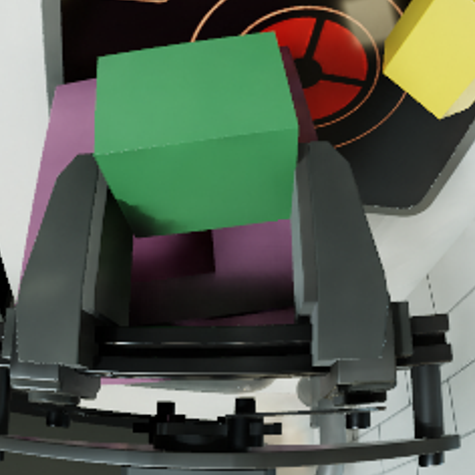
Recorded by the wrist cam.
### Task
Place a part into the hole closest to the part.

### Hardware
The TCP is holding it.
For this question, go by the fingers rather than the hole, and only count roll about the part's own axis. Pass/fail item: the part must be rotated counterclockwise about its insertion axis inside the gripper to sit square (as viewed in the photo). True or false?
False

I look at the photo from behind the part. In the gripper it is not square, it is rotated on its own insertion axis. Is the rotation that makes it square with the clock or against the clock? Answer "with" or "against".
with

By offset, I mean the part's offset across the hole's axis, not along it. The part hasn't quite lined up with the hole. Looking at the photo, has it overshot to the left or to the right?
It has overshot to the right.

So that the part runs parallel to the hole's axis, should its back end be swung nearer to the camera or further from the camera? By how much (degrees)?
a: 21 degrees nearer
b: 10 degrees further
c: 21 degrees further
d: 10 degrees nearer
b

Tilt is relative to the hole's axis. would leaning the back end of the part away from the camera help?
yes

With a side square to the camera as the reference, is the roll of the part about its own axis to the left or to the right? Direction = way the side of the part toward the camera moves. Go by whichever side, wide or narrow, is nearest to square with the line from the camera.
Left
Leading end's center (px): [209, 183]
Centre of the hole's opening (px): [135, 235]
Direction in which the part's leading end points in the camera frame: [0.13, 0.52, 0.84]
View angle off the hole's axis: 39 degrees
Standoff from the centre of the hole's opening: 16 mm
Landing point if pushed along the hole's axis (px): [217, 219]
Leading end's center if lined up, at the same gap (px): [120, 201]
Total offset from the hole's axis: 23 mm
